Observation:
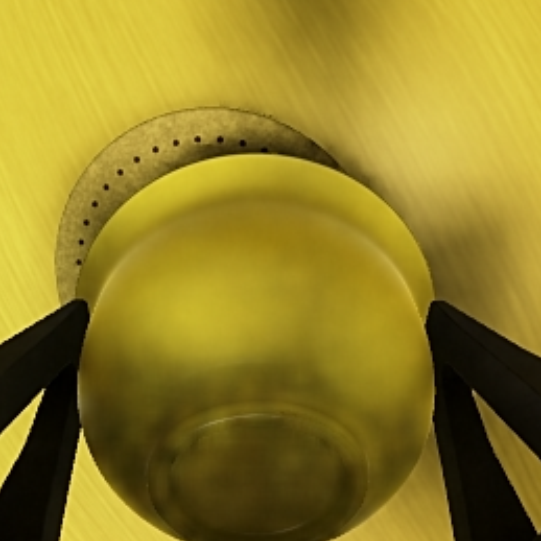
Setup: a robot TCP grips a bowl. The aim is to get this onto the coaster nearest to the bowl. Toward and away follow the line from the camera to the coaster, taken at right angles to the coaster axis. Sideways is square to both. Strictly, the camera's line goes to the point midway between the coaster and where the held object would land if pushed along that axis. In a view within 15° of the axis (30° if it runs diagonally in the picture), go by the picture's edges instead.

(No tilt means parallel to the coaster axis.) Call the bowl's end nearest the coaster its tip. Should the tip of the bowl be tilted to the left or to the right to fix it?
The tip should be tilted to the right.
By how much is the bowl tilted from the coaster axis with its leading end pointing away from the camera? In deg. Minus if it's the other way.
-1
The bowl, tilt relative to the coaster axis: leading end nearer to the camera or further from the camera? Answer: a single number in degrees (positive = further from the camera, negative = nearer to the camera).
-1
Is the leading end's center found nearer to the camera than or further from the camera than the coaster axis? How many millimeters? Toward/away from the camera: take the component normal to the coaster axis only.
0.6 mm further
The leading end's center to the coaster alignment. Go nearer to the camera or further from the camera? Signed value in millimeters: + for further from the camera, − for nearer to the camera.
-0.6
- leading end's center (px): (255, 335)
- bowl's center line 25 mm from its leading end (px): (255, 388)
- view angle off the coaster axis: 19°
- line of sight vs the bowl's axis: 26°
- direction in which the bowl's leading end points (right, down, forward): [0.02, -0.10, 0.99]
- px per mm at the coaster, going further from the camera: 3.5
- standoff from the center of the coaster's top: 13.8 mm
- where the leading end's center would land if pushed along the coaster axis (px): (262, 318)
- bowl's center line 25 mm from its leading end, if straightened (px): (238, 376)
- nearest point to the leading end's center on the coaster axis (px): (195, 295)
